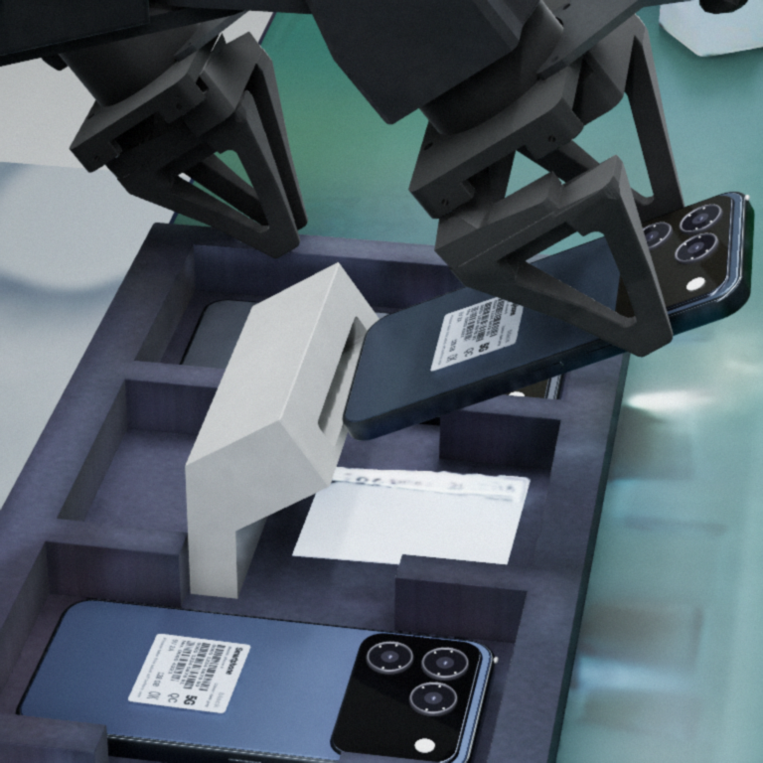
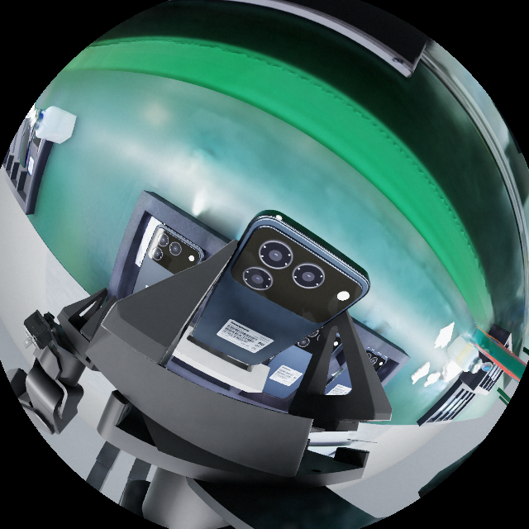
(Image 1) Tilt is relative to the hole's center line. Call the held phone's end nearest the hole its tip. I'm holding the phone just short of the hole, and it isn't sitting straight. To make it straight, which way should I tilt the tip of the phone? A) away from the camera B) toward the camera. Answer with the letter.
A

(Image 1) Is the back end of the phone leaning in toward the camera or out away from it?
away

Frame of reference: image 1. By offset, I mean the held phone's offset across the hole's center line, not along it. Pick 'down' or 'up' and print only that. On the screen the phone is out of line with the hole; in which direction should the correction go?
up

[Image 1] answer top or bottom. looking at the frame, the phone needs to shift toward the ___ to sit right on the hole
top

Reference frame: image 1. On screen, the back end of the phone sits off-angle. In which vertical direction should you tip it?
Up

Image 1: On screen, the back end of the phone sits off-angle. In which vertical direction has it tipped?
Down

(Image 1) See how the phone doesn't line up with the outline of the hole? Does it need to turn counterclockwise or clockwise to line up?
clockwise

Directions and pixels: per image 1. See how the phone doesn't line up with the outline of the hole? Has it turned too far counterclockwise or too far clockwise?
counterclockwise

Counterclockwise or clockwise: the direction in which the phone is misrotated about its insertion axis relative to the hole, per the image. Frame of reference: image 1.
counterclockwise
